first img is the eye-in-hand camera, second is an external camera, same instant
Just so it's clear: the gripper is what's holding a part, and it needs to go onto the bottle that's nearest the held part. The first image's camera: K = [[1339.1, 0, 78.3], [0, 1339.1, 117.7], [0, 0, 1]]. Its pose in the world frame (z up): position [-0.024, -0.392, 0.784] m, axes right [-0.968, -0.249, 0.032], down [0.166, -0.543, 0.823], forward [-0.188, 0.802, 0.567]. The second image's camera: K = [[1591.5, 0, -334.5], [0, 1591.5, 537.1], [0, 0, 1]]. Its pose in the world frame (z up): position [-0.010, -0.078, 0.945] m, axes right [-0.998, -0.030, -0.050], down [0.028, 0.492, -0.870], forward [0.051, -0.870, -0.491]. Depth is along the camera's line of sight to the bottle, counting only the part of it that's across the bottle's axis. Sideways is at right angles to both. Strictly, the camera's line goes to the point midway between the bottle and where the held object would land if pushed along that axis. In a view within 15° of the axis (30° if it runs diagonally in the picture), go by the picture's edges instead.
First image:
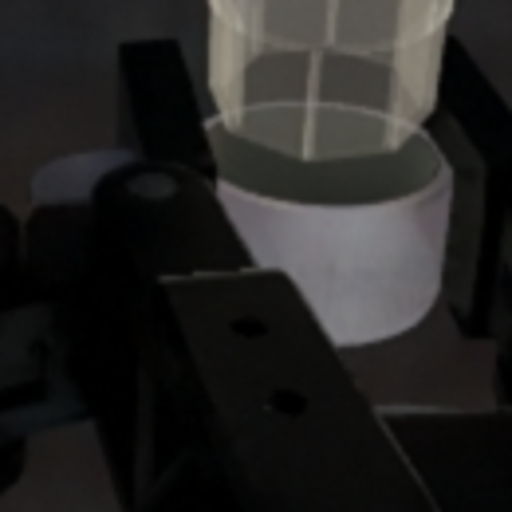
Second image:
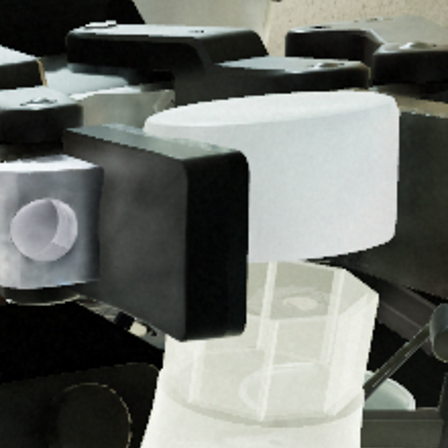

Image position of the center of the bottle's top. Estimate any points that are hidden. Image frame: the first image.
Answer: (319, 97)

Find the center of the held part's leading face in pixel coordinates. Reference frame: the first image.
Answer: (317, 152)

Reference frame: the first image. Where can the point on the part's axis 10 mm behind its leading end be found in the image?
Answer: (311, 229)

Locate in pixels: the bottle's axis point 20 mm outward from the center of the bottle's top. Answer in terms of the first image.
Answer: (307, 234)

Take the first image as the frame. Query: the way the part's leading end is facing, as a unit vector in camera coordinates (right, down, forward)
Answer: [0.00, -0.92, -0.40]

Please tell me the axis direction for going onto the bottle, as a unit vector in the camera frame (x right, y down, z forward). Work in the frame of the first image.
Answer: [-0.03, -0.82, -0.57]

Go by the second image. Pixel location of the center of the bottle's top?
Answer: (274, 288)

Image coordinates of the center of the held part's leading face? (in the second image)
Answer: (266, 240)

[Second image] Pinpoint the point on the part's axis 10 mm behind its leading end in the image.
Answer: (266, 161)

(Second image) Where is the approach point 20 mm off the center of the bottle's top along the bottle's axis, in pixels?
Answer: (296, 134)

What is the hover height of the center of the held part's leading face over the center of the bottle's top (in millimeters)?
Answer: 6

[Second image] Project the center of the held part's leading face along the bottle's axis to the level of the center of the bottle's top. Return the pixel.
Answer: (260, 281)

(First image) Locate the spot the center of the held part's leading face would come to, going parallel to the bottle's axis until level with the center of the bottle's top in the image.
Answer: (320, 111)

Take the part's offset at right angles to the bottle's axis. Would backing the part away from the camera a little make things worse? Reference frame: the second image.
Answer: Yes

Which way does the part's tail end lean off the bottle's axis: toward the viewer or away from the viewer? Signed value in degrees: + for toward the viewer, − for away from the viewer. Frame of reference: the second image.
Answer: -8

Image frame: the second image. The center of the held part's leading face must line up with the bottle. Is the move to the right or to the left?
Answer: Right

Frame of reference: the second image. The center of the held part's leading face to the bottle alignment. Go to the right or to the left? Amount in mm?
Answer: 2 mm right

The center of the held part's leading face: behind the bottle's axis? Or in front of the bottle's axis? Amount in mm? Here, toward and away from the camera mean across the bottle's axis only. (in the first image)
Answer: 3 mm in front

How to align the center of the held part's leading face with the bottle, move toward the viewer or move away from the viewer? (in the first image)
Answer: Away
